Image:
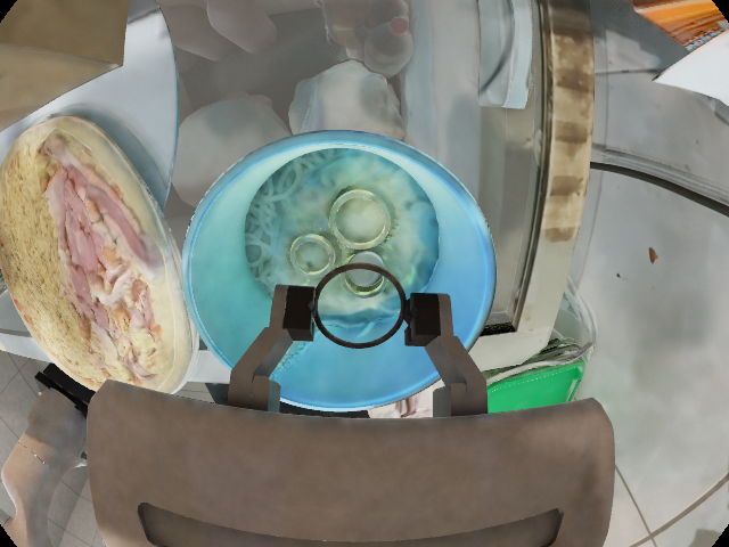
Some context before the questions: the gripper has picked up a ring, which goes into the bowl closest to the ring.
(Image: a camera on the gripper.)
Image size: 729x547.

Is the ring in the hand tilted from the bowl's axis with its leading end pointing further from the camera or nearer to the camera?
Further
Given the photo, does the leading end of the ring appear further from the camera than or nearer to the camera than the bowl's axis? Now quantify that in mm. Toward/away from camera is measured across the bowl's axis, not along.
14.7 mm nearer
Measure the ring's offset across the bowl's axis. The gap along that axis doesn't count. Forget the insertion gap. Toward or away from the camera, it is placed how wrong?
Too much toward the camera
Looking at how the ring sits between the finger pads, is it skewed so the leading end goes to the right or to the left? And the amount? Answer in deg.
Can't tell exactly from this view: probably between 22° left and 20° right. A closer look or another angle would help.
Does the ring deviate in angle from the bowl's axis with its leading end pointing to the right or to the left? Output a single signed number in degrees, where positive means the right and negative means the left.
0
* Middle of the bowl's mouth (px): (336, 308)
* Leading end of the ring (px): (359, 307)
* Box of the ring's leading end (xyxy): [312, 262, 405, 346]
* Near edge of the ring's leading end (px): (361, 261)
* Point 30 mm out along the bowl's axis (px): (333, 347)
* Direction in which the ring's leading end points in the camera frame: [-0.04, -0.34, 0.94]
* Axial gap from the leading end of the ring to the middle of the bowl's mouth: 21.3 mm
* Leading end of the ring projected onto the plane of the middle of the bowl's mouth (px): (358, 282)
